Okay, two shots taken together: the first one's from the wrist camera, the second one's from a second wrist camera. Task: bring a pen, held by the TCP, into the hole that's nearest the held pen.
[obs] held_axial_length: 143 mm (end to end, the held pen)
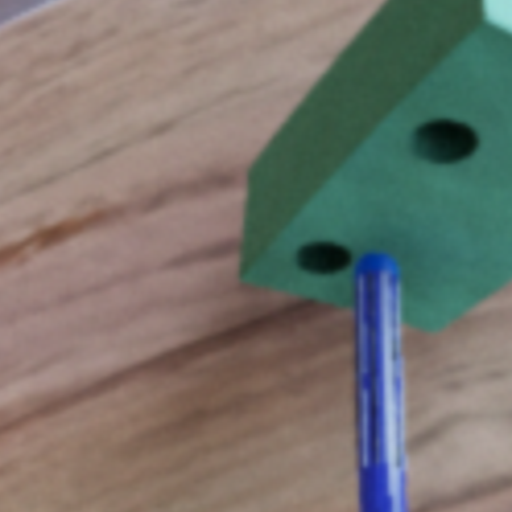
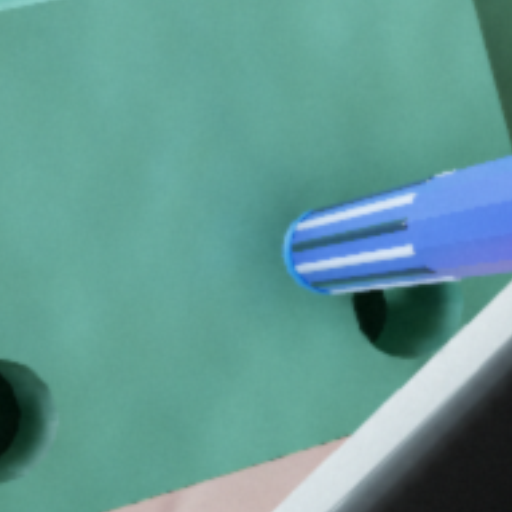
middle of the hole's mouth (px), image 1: (322, 258)
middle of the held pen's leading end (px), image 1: (375, 261)
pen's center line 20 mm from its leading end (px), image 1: (378, 369)
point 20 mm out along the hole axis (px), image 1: (319, 365)
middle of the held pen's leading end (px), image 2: (321, 251)
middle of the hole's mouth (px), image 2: (408, 301)
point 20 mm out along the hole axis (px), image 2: (494, 292)
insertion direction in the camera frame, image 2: [-0.40, 0.05, 0.92]
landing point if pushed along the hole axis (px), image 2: (312, 253)
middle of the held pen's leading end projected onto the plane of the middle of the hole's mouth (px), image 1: (375, 248)

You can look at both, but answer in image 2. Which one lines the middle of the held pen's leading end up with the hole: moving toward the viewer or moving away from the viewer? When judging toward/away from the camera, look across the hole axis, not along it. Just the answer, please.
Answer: away

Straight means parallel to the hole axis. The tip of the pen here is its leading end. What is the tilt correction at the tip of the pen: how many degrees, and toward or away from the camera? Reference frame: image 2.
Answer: 3° toward the camera

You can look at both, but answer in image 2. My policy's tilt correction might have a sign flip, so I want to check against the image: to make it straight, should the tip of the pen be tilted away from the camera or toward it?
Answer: The tip should be tilted toward the camera.

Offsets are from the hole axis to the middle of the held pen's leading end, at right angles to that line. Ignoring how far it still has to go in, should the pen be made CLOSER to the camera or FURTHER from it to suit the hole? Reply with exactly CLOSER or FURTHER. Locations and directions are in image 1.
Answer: FURTHER

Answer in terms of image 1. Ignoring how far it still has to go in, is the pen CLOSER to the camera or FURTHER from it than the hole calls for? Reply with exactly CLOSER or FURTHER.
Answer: CLOSER
